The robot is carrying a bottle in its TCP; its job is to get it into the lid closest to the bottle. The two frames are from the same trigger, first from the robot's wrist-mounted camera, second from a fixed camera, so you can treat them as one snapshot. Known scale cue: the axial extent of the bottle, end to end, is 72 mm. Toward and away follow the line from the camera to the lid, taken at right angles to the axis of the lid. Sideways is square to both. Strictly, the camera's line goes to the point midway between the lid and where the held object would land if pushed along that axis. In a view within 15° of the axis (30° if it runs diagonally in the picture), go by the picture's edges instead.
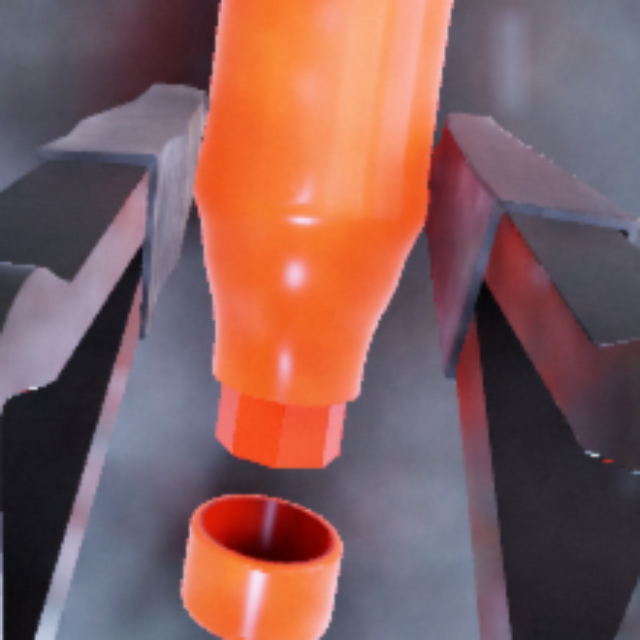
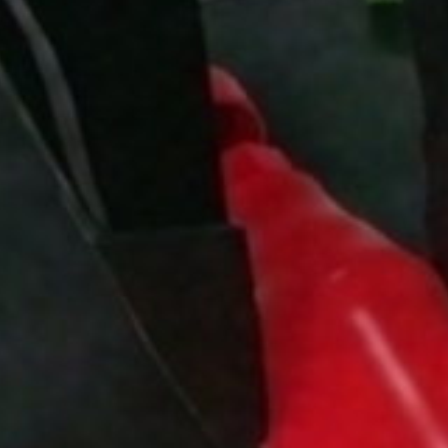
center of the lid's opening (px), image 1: (266, 528)
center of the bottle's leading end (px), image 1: (276, 445)
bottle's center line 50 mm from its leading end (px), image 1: (326, 63)
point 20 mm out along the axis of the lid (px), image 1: (288, 389)
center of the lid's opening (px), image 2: (208, 152)
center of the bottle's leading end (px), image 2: (239, 186)
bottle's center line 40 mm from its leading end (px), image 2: (363, 387)
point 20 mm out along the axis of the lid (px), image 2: (253, 227)
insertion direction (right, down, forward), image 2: [-0.24, -0.52, 0.82]
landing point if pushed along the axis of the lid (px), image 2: (211, 140)
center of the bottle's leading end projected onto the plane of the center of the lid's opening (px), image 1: (262, 535)
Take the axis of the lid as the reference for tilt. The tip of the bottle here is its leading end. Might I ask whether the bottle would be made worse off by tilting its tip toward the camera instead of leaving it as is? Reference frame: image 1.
Yes
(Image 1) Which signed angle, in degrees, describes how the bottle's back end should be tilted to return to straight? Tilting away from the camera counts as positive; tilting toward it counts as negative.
-2°
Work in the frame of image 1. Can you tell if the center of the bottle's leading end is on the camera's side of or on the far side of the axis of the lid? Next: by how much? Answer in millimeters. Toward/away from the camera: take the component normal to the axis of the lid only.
camera's side, 2.1 mm
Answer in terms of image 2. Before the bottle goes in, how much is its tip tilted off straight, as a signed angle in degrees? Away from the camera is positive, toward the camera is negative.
-2°
